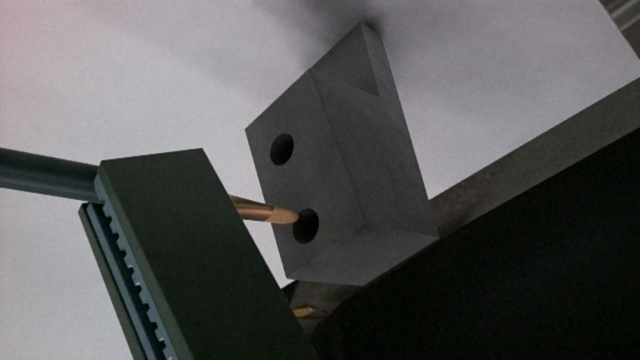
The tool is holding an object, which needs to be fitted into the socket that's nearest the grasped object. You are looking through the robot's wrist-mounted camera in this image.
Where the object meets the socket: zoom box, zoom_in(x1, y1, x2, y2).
zoom_in(230, 140, 350, 260)
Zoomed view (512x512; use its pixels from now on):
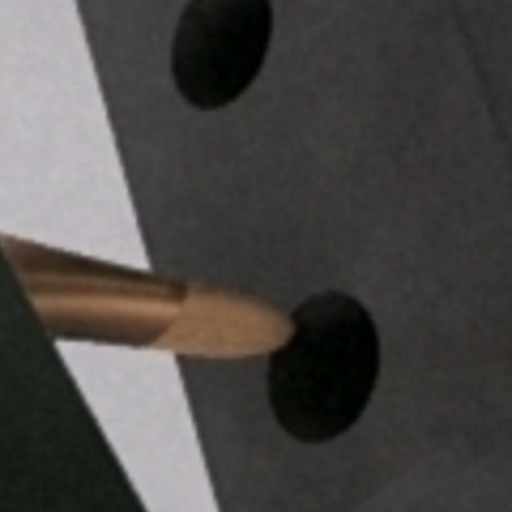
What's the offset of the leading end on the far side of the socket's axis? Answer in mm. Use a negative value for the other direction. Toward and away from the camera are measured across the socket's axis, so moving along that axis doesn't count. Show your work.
Leading end at [289, 336], socket at [322, 367]
Gap along the axis ≈ 1.2 mm
Pushed straight in, it lands at [303, 339]
Its miss has a component of 23.3 px away from the camera
Scale that way ≈ 11.74 px/mm
Offset = 23.3 / 11.74 = 2.0 mm
Answer: 2.0
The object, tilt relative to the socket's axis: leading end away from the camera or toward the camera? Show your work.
If it were straight, the object would be seen about 46° from end-on
It's seen about 61° from end-on
Its tail end leans 61 - 46 = 15° away from the camera, so its leading end points toward the camera
Answer: toward
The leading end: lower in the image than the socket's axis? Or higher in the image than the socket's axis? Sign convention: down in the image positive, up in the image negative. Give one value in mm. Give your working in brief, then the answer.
Leading end at [289, 336], socket at [322, 367]
Gap along the axis ≈ 1.2 mm
Pushed straight in, it lands at [303, 339]
Its miss has a component of 24.4 px up in the image
Scale that way ≈ 16.9 px/mm
Offset = 24.4 / 16.9 = 1.4 mm
Answer: -1.4
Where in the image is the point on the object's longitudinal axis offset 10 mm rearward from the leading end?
[138, 310]
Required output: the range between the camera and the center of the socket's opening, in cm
15.6 cm
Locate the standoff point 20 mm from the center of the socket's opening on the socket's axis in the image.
[60, 320]
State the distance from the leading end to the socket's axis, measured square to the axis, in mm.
2.5
